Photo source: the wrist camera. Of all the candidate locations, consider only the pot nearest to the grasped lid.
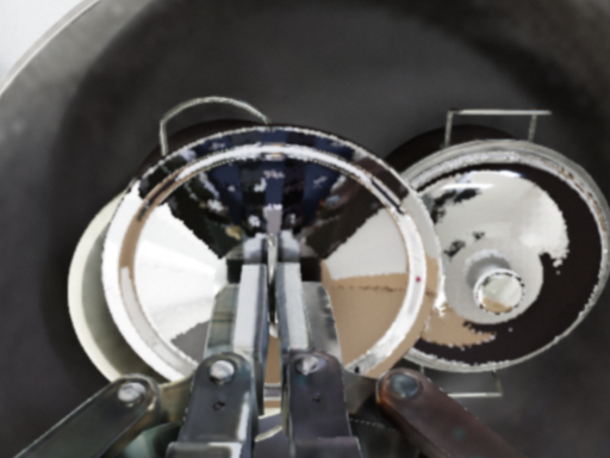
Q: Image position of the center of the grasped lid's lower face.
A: [272, 279]
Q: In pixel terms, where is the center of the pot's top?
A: [219, 306]
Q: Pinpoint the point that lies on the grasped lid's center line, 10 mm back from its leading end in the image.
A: [272, 300]
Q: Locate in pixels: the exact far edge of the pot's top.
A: [211, 423]
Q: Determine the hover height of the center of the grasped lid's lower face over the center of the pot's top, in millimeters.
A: 11.4 mm
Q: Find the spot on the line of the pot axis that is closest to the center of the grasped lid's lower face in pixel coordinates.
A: [216, 327]
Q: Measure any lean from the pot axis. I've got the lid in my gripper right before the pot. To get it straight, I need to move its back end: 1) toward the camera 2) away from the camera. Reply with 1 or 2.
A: 1
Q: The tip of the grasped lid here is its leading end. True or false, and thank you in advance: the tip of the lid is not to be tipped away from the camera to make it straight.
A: False
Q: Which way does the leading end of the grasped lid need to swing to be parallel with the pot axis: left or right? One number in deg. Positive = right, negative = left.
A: 0
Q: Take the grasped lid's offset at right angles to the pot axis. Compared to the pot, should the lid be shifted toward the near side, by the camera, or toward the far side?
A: Toward the far side, 18.5 mm.
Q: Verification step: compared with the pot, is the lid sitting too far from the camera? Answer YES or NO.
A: NO
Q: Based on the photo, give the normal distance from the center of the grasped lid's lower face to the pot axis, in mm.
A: 24.4 mm
